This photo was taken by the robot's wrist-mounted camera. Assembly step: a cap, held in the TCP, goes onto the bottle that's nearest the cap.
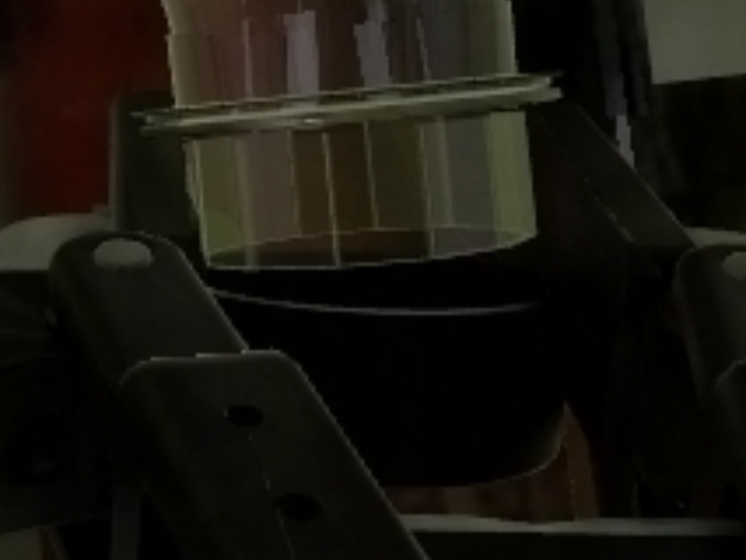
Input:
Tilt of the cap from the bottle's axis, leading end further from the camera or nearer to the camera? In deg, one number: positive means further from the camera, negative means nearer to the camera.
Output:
-2
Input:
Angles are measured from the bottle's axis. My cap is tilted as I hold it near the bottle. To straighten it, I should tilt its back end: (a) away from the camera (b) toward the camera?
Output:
b
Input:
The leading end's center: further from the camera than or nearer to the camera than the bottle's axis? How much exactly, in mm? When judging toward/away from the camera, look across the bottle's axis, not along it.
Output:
Hard to tell from this view: somewhere between 6.0 mm nearer and 9.0 mm further. I'd look again from closer, or from another side.
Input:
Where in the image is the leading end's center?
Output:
(362, 276)
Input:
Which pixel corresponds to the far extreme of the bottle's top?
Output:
(356, 230)
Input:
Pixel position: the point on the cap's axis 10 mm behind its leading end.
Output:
(360, 374)
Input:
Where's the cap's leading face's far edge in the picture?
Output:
(360, 248)
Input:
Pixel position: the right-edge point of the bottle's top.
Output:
(533, 233)
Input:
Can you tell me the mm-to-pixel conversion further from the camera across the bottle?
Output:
1.0
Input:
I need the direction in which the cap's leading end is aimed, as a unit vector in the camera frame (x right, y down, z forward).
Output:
[0.03, -1.00, -0.01]
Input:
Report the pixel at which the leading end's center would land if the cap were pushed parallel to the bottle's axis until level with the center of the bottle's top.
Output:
(360, 246)
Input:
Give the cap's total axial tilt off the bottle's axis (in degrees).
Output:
7
